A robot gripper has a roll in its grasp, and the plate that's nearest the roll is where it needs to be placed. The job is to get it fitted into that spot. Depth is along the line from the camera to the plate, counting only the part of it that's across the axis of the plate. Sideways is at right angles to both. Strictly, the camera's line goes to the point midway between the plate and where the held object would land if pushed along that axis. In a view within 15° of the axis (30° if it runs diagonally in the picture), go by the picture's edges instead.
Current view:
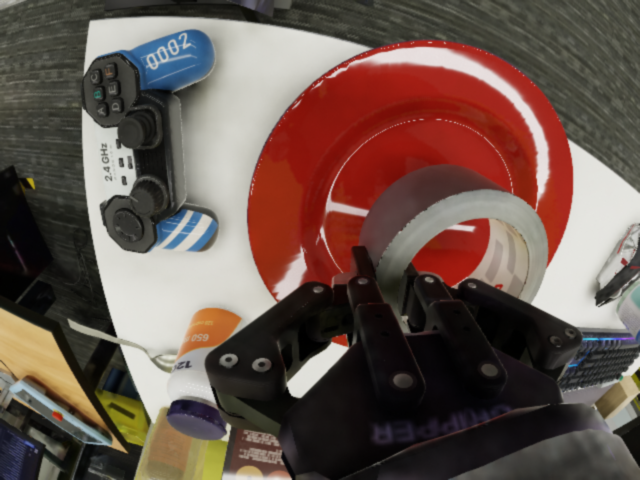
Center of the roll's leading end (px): (438, 244)
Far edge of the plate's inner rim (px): (483, 324)
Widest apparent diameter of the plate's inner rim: 325 px
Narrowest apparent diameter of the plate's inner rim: 284 px
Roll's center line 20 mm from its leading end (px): (450, 259)
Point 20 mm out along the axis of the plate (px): (442, 252)
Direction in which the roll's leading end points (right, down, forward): [-0.01, -0.44, 0.90]
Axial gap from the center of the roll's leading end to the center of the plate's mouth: 23.7 mm
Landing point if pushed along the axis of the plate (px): (427, 226)
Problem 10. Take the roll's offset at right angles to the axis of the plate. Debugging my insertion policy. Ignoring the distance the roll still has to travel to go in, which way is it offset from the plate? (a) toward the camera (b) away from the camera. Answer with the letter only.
a
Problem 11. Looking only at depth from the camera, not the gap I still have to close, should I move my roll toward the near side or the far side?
Toward the far side.
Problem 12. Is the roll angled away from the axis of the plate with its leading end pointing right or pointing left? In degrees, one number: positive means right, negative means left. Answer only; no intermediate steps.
-3
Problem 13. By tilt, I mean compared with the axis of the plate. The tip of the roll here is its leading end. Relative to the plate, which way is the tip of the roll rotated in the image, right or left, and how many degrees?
Left, 3 degrees
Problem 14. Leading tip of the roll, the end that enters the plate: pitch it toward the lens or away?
Toward the lens
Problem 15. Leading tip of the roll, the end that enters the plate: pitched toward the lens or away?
Away
